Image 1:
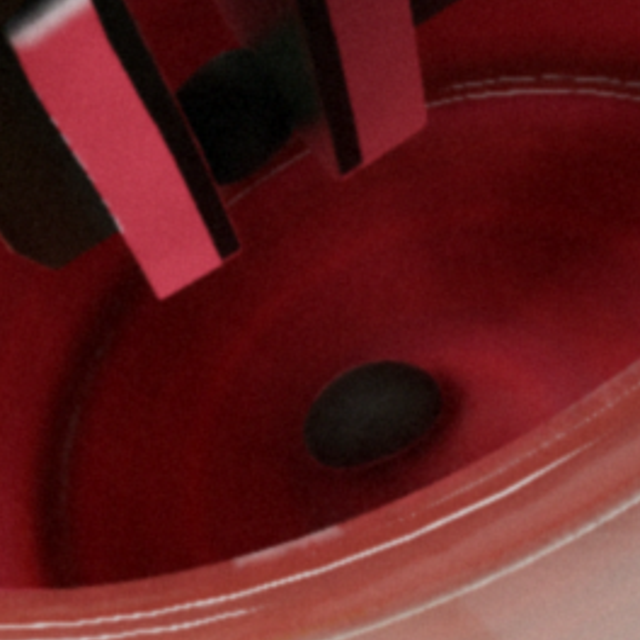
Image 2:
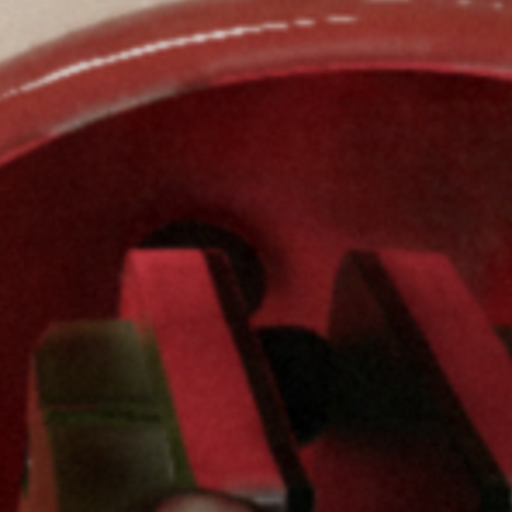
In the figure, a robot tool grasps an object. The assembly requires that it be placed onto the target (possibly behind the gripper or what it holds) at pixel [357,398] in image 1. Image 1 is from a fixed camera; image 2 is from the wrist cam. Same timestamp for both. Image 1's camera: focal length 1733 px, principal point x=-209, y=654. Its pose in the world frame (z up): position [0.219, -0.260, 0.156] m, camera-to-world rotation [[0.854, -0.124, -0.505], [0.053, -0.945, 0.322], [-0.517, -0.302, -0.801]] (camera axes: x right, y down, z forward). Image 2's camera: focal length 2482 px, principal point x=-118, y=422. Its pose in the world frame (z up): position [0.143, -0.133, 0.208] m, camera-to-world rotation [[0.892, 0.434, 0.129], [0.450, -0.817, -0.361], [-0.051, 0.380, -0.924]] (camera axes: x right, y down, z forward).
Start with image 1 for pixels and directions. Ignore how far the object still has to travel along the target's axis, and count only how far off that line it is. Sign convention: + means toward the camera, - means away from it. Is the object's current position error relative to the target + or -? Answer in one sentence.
The error is -.
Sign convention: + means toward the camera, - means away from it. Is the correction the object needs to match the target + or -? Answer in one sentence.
The correction is +.
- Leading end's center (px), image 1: x=235, y=131
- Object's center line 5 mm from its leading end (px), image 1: x=217, y=97
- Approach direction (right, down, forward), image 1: [0.52, 0.30, 0.80]
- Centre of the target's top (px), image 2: x=193, y=284
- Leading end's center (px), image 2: x=268, y=373
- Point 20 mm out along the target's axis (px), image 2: x=211, y=371
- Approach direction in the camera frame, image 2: [0.05, -0.38, 0.92]
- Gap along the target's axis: 34.1 mm
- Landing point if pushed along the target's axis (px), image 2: x=230, y=222
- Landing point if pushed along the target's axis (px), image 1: x=353, y=338
